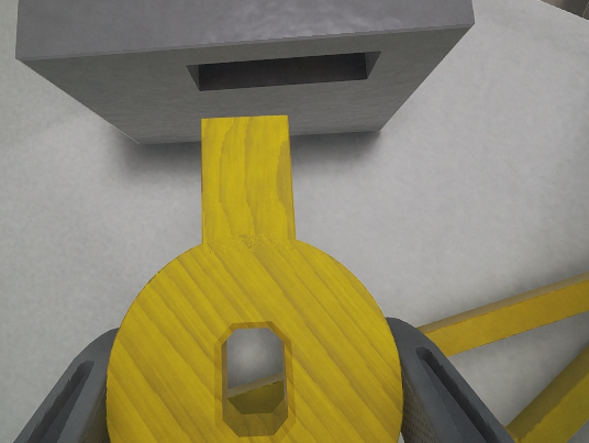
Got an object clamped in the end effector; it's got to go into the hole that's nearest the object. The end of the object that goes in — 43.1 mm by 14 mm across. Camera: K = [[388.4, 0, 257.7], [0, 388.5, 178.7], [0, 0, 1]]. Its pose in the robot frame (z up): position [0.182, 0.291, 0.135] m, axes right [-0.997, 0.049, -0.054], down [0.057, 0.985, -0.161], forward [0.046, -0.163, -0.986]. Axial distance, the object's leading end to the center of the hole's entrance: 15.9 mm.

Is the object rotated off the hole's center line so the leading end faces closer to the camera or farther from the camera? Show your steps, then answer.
Leading end at x=245, y=128
50 mm back along its center line: x=254, y=373
If it were straight, that would be at x=256, y=366
The difference has a component of 7.4 px closer to the camera
At about 1.65 px/mm, that's 7.4 / 1.65 = 4.5 mm
Its rear end leans asin(4.5 / 50) = 5° that way, so its leading end points farther from the camera
Answer: Farther
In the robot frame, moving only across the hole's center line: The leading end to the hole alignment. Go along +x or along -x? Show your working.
Move right ≈ 9.3 mm, along [-1.00, 0.00, -0.02]
Move farther from the camera ≈ 7.0 mm, along [0.02, 0.00, -1.00]
x: 9.3 × -1.0 + 7.0 × 0.02 = -9.2 mm
Answer: -x
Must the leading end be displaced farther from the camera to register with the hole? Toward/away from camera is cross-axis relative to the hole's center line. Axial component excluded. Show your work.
Leading end at x=245, y=128, hole at x=282, y=72
Gap along the axis ≈ 15.9 mm
Pushed straight in, it lands at x=242, y=62
Its miss has a component of 13.1 px closer to the camera
Scale that way ≈ 1.86 px/mm
Offset = 13.1 / 1.86 = 7.0 mm
Answer: Yes
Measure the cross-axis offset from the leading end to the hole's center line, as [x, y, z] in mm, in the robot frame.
[-9.2, 0.0, -7.2]
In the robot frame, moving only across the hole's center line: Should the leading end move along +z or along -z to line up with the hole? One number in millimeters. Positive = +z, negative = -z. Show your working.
Move right ≈ 9.3 mm, along [-1.00, 0.00, -0.02]
Move farther from the camera ≈ 7.0 mm, along [0.02, 0.00, -1.00]
z: 9.3 × -0.02 + 7.0 × -1.0 = -7.2 mm
Answer: -7.2
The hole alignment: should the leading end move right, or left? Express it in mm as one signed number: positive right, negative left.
+9.3
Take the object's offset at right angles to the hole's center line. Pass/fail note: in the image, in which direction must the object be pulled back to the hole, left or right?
Right
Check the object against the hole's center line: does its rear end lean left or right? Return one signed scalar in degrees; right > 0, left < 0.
0
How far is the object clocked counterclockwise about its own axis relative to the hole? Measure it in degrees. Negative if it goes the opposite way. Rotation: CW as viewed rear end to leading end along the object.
-3
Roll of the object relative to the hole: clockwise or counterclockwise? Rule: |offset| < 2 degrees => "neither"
Clockwise
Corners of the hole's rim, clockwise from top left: x=185, y=65, x=382, y=50, x=366, y=79, x=199, y=91
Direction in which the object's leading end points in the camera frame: [-0.04, -0.97, 0.25]
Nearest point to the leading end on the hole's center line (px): x=286, y=135
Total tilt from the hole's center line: 5 degrees
